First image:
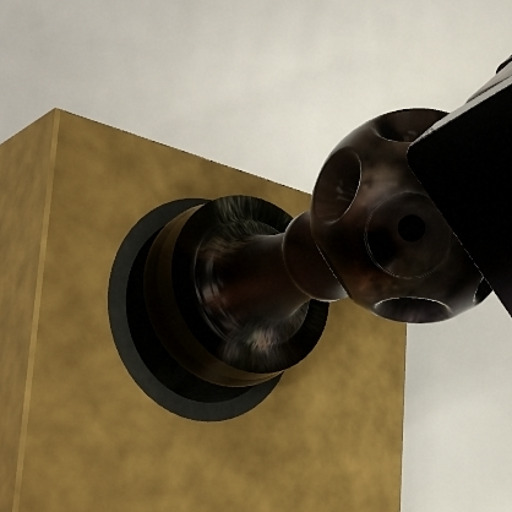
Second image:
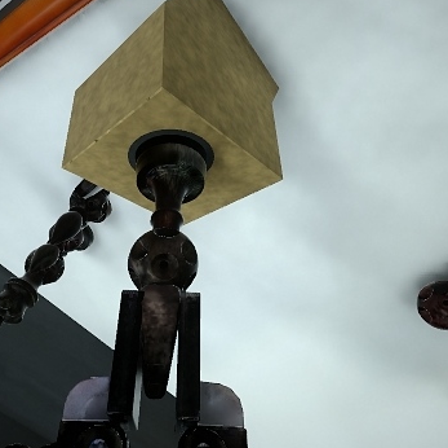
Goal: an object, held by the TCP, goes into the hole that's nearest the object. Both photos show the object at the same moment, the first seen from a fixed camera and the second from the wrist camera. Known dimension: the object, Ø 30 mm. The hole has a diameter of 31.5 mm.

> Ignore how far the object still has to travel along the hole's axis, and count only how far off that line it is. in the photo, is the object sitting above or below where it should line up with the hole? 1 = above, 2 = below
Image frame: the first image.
1

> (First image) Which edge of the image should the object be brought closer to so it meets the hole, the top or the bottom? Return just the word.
bottom

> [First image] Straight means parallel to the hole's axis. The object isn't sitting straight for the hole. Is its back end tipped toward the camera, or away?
Toward

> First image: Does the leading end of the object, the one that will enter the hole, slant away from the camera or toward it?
away

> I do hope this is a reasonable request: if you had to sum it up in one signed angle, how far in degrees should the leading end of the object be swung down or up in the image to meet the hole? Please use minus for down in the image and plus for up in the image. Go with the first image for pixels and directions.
+7°

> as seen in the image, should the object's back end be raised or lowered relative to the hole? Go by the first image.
it should be lowered.
